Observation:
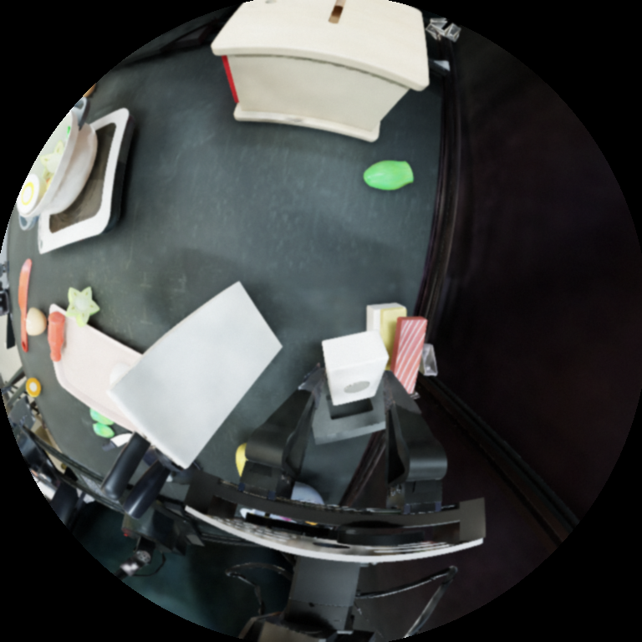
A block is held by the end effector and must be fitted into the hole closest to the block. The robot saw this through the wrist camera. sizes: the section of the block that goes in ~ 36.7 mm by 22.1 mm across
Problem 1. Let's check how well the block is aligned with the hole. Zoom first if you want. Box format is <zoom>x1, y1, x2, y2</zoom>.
<zoom>270, 320, 410, 460</zoom>
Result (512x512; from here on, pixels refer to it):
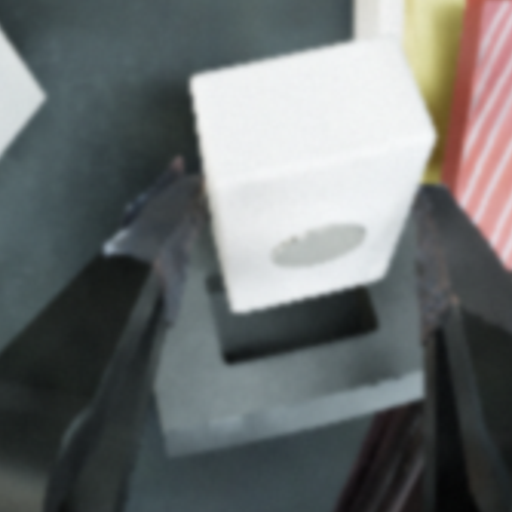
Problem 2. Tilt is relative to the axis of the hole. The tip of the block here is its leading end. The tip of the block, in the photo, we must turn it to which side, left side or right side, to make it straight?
left
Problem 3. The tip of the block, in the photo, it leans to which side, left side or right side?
right
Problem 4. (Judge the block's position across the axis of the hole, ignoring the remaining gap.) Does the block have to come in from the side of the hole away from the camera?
Yes
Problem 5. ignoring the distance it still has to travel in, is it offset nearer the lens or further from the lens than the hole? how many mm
further from the lens, 9.8 mm
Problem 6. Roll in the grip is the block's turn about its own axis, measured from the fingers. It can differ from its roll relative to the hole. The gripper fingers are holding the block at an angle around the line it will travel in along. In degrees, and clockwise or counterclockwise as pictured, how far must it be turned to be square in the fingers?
18 degrees, clockwise
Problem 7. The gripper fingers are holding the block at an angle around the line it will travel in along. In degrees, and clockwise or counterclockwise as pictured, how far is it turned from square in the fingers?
18 degrees, counterclockwise
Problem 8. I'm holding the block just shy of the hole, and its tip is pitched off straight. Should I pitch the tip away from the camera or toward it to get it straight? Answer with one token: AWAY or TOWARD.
TOWARD
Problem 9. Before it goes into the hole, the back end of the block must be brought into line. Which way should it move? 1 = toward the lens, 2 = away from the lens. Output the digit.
2
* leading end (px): (298, 255)
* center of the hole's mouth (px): (291, 304)
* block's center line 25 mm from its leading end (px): (302, 214)
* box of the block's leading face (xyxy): [213, 197, 385, 316]
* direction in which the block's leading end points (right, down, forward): [0.08, 0.61, 0.79]
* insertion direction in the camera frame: [0.01, 0.65, 0.76]
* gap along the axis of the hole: 6.9 mm
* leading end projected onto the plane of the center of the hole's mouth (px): (295, 266)
